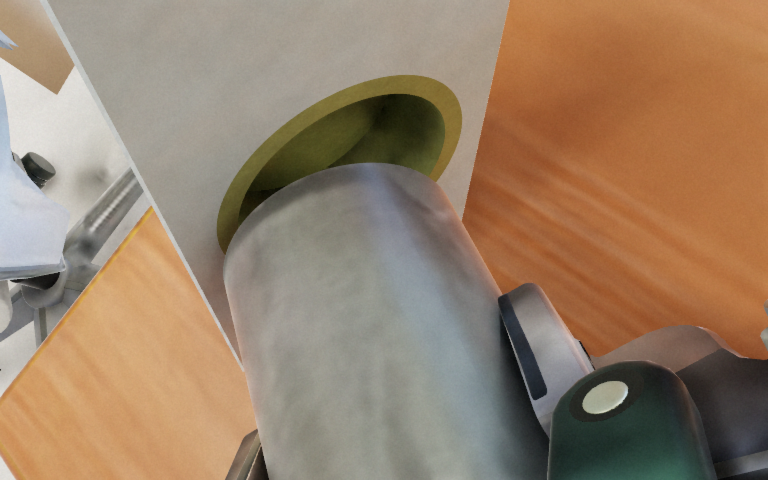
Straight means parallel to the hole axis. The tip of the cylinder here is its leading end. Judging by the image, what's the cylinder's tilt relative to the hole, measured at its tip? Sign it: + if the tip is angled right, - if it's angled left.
8°
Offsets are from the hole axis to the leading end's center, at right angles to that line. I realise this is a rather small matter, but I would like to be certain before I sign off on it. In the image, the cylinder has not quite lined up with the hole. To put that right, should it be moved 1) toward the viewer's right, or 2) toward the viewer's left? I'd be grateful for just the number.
1
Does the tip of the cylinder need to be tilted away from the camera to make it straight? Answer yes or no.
no
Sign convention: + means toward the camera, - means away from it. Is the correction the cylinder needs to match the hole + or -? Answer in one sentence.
The correction is +.
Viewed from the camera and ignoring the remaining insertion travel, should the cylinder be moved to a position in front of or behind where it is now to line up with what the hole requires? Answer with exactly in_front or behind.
in_front
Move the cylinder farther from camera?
No
